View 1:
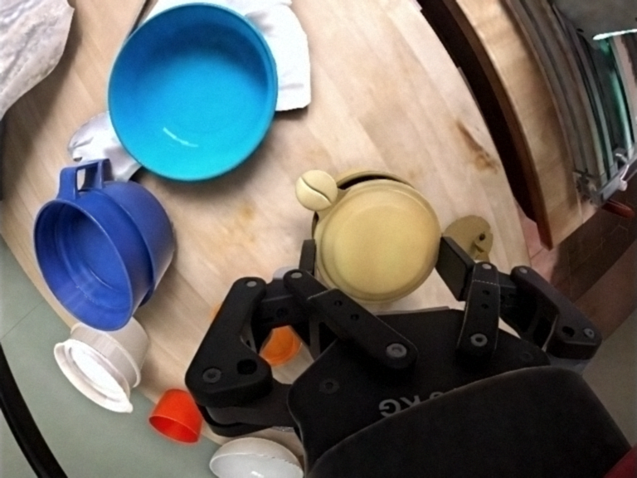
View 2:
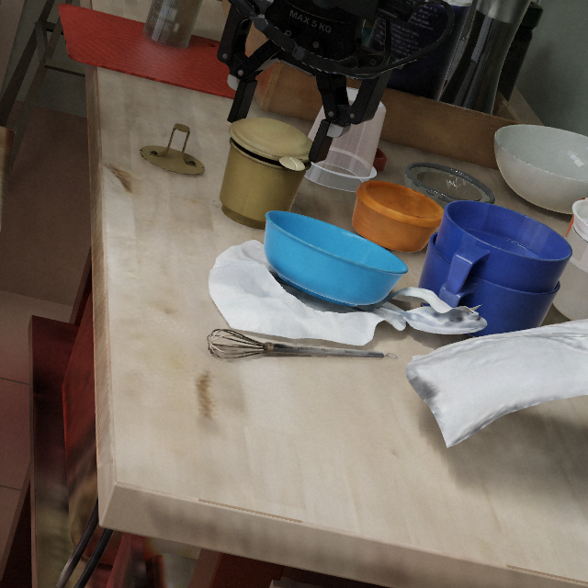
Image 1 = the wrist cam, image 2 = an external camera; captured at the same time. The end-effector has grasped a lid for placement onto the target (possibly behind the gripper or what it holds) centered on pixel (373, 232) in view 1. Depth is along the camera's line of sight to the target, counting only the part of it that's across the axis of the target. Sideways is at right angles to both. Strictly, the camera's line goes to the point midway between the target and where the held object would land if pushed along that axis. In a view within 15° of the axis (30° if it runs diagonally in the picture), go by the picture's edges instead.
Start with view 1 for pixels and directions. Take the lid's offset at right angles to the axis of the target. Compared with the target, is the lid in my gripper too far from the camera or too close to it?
It's too far from the camera.
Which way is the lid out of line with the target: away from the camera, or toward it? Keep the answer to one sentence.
It is out of line away from the camera.
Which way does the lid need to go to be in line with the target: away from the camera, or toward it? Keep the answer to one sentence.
It needs to go toward the camera.
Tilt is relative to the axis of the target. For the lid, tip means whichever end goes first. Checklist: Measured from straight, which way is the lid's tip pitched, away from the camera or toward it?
The tip is pitched 5° away from the camera.
